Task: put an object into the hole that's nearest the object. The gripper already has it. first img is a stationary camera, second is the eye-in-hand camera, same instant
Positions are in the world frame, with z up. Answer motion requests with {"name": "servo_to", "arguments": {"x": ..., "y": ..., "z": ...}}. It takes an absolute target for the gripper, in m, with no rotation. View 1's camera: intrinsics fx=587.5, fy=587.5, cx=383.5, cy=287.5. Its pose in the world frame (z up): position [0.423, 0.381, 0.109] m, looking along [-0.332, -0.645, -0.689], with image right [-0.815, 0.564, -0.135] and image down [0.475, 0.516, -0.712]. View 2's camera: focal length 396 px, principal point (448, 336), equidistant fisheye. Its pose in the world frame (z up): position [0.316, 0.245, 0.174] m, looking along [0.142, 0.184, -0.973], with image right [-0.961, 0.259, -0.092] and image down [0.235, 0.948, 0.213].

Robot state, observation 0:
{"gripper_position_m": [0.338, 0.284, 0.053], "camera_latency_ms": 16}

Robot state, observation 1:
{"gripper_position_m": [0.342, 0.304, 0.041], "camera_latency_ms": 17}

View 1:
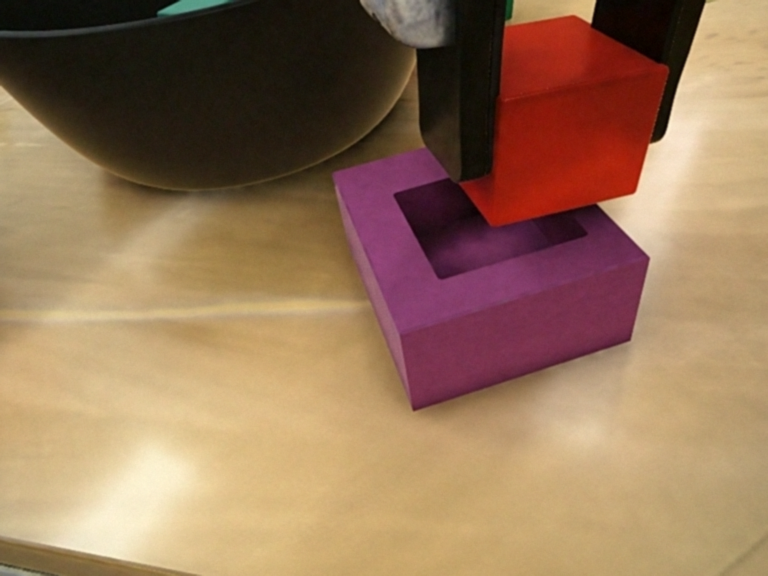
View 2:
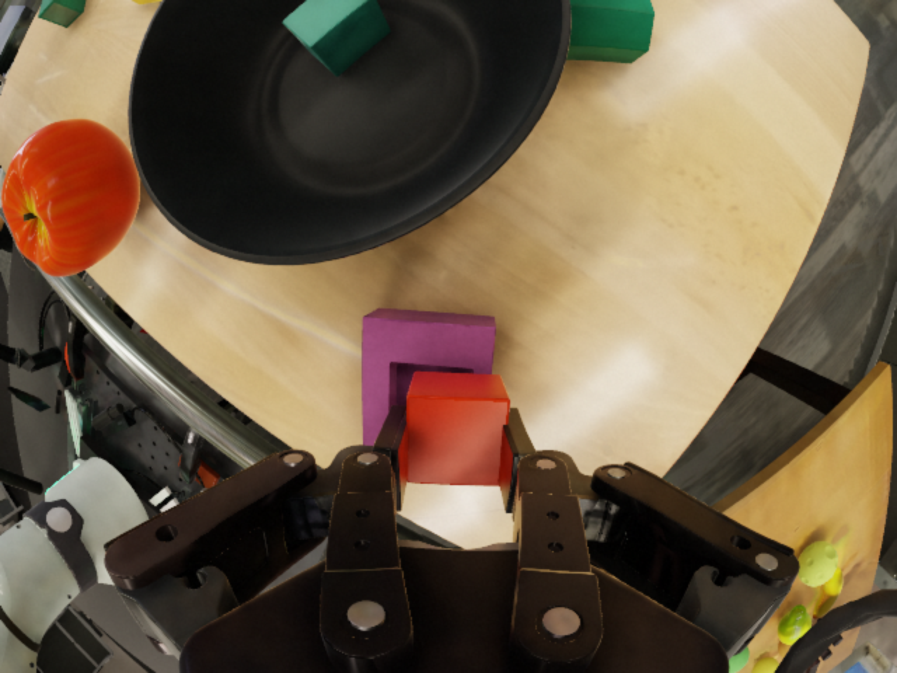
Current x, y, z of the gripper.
[0.342, 0.304, 0.041]
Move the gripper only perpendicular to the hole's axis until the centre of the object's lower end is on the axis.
{"name": "servo_to", "arguments": {"x": 0.353, "y": 0.301, "z": 0.041}}
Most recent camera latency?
17 ms
